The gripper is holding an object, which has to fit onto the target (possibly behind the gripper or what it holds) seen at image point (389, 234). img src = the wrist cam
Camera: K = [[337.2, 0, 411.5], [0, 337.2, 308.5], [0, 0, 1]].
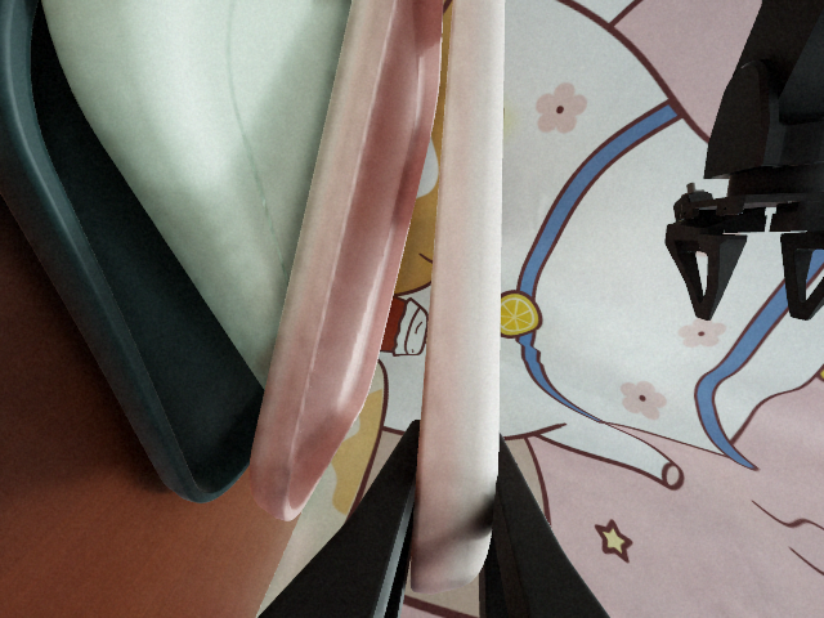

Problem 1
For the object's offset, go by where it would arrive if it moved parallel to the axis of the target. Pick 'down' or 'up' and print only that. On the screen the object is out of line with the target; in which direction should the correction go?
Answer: down
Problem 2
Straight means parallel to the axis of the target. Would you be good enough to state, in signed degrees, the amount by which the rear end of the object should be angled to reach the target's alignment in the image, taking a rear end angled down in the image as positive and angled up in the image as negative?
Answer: +10°
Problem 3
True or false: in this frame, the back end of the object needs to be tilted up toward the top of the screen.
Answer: False
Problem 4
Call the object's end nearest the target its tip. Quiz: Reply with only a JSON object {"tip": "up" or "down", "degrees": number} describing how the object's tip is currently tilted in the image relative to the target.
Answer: {"tip": "down", "degrees": 10}
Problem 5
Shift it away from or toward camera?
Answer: Away
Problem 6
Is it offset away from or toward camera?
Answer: Toward
